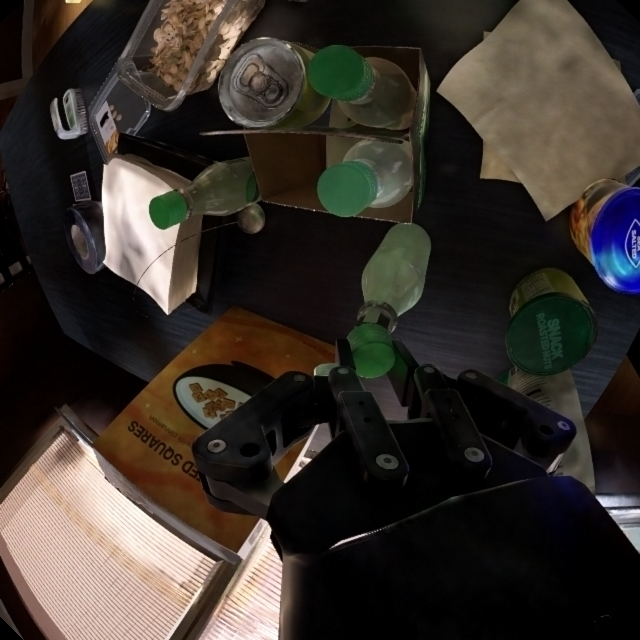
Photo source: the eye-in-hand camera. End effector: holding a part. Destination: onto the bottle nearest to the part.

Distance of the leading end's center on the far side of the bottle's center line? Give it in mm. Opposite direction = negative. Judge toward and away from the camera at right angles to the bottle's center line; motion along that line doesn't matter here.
-0.4
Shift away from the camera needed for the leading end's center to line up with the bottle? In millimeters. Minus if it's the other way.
+0.4
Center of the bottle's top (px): (369, 335)
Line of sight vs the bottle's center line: 40 deg
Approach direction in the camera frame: [0.38, -0.54, 0.75]
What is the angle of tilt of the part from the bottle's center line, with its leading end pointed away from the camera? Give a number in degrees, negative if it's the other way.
+10
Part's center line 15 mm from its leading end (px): (372, 357)
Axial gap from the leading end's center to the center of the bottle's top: 5.3 mm
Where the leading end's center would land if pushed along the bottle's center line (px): (370, 335)
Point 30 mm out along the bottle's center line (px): (354, 370)
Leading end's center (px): (367, 340)
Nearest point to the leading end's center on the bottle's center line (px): (367, 341)
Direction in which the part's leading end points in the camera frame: [-0.03, -0.53, 0.85]
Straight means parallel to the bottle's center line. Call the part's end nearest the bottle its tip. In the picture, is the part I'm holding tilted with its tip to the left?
Yes
